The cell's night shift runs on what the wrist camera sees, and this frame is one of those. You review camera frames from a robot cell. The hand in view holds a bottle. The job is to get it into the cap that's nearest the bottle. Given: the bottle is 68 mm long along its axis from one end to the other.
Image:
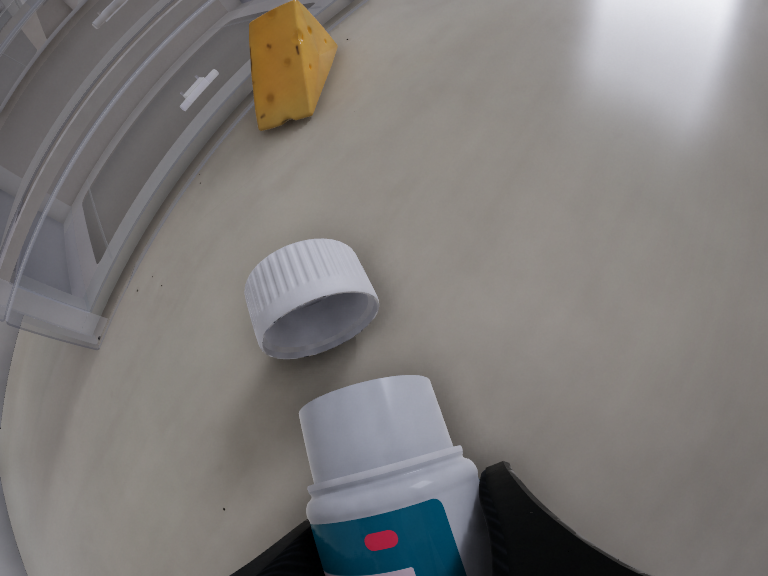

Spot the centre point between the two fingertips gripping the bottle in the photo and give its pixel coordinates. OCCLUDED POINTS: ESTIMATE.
(416, 524)
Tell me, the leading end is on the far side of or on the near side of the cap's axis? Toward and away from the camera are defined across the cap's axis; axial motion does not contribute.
Near side
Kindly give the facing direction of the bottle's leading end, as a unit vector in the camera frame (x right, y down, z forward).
[-0.27, -0.80, 0.53]
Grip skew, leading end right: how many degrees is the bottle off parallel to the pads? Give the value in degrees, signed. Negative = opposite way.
0
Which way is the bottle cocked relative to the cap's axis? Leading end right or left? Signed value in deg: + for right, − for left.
+9
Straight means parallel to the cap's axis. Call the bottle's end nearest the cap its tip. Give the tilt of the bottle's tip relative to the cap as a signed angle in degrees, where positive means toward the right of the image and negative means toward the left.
+9°
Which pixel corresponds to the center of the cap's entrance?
(321, 329)
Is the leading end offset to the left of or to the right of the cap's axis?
Right
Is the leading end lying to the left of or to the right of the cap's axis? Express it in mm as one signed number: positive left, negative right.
-2.8
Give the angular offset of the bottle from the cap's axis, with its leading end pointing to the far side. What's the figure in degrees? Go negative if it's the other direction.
+5
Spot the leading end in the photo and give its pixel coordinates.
(365, 402)
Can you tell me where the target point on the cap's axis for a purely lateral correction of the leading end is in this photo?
(357, 412)
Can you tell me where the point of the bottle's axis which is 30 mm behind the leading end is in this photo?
(403, 530)
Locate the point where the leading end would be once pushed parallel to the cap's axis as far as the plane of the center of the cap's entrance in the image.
(325, 312)
